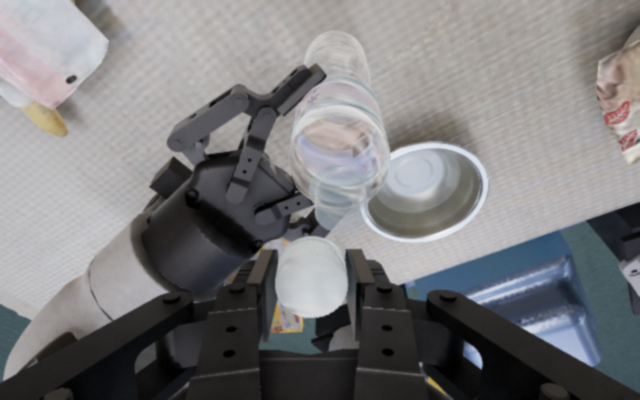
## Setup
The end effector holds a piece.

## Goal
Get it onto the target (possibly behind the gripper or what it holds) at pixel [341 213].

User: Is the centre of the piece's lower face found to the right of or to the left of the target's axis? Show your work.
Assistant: Leading end at [311, 268], target at [341, 213]
Gap along the axis ≈ 21.1 mm
Pushed straight on, it lands at [313, 234]
Its miss has a component of 28.4 px left
Scale that way ≈ 2.09 px/mm
Offset = 28.4 / 2.09 = 13.6 mm
Final answer: left

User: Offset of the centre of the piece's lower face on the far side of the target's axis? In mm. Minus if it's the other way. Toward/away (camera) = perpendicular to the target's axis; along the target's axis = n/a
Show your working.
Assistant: Leading end at [311, 268], target at [341, 213]
Gap along the axis ≈ 21.1 mm
Pushed straight on, it lands at [313, 234]
Its miss has a component of 21.0 px to the far side
Scale that way ≈ 1.52 px/mm
Offset = 21.0 / 1.52 = 13.8 mm
Final answer: +13.8

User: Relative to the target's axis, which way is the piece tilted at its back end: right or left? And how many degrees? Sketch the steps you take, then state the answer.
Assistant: Leading end at [311, 268]
10 mm back along its center line: [311, 279]
If it were straight, that would be at [311, 286]
The difference has a component of 0.4 px right
At about 2.37 px/mm, that's 0.4 / 2.37 = 0.2 mm
Its back end leans asin(0.2 / 10) = 1° that way, so its leading end points left
Final answer: right, 1°

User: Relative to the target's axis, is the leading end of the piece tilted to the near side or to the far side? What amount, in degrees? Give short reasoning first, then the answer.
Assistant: If it were straight, the piece would be seen about 50° from end-on
It's seen about 28° from end-on
Its back end leans 50 - 28 = 22° to the near side, so its leading end points to the far side
Final answer: far side, 22°

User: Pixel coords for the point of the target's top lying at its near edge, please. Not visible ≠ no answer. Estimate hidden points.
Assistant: [342, 192]

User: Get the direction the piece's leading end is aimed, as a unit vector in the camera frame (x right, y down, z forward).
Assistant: [0.00, -0.29, 0.96]
